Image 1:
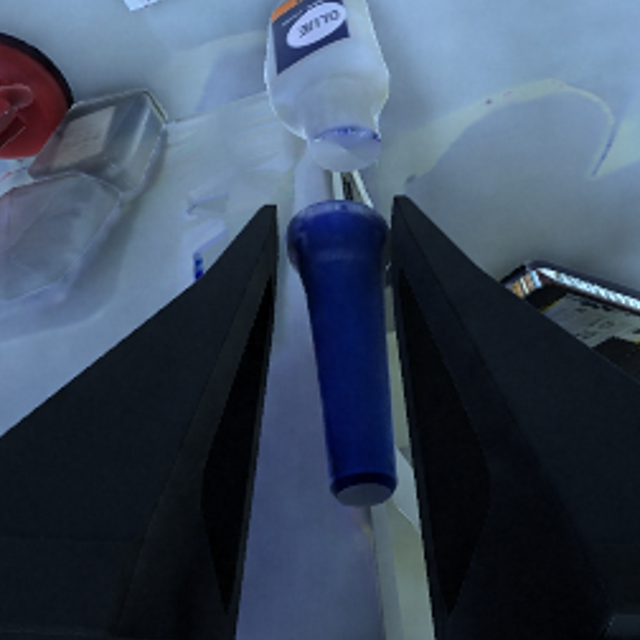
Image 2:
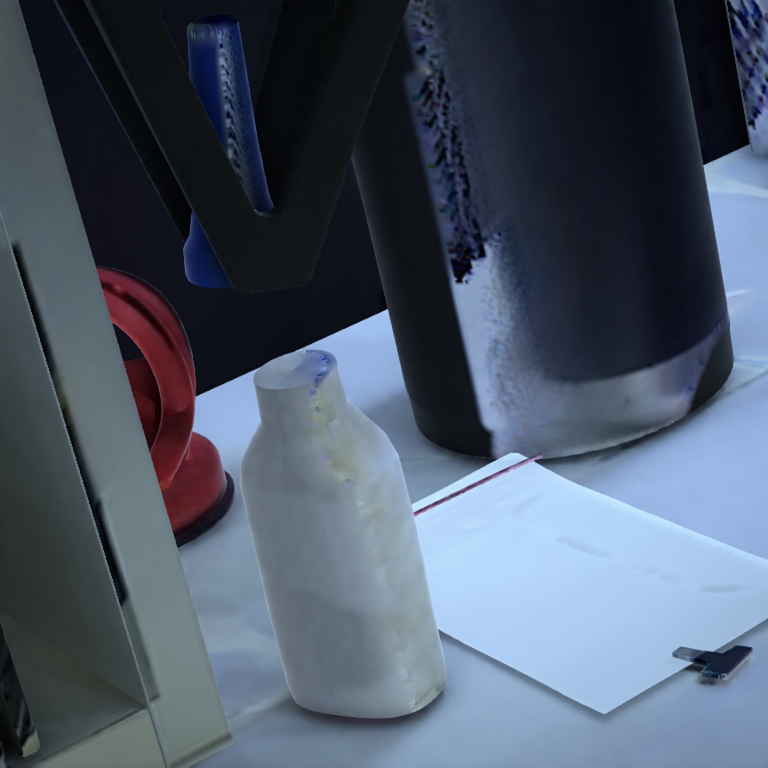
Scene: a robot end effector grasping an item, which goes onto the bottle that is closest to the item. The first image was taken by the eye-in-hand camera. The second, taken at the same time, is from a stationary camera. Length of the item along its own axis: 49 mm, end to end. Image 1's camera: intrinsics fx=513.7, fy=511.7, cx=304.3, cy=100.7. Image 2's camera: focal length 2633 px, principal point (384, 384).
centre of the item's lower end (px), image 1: (337, 233)
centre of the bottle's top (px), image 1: (345, 149)
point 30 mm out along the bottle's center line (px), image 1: (361, 253)
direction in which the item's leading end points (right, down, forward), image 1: [-0.03, -0.55, 0.84]
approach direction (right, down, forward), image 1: [-0.04, -0.63, 0.78]
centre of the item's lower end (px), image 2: (241, 269)
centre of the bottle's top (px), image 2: (294, 368)
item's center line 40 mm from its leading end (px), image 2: (210, 69)
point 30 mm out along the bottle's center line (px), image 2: (257, 227)
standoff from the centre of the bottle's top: 21.5 mm
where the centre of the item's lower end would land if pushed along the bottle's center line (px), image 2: (268, 369)
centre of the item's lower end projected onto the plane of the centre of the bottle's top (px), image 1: (329, 163)

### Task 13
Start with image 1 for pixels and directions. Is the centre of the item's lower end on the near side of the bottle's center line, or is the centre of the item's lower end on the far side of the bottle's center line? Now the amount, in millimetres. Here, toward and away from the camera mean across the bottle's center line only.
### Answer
far side, 4.1 mm

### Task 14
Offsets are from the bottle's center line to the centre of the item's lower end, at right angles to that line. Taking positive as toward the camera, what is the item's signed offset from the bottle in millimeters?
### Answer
-4.1 mm

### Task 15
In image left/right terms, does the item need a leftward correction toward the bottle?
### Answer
No

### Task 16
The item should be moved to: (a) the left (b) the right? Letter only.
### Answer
b
